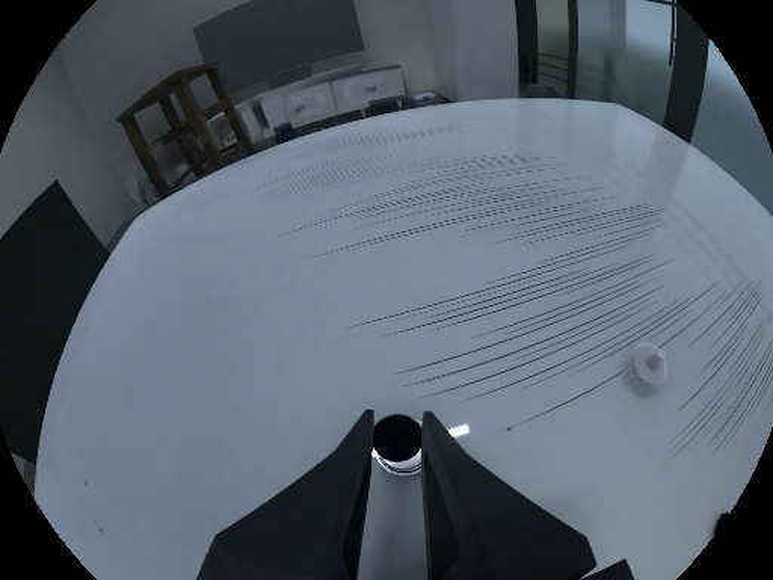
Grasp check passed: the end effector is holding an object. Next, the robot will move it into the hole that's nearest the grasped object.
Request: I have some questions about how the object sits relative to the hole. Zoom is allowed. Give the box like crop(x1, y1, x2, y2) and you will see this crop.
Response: crop(300, 360, 460, 520)
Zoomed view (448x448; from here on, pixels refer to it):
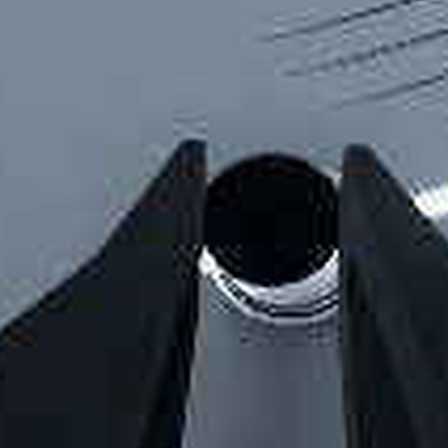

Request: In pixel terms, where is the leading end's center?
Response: (271, 217)

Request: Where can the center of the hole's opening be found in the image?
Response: (288, 238)

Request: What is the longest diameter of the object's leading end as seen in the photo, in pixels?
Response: 142

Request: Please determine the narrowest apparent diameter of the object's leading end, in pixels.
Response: 131

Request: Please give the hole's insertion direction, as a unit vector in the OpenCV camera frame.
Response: [0.17, 0.63, 0.76]

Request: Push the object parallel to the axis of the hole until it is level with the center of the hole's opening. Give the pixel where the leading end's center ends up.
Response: (289, 237)

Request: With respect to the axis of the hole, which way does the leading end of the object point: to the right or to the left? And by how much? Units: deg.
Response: Hard to tell from this view: probably between 49° left and 2° left. I'd look again from closer, or from another side.

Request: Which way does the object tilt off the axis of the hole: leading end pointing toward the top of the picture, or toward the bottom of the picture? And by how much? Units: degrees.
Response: Hard to tell from this view: somewhere between 49° up and 3° up. A closer look or another angle would help.
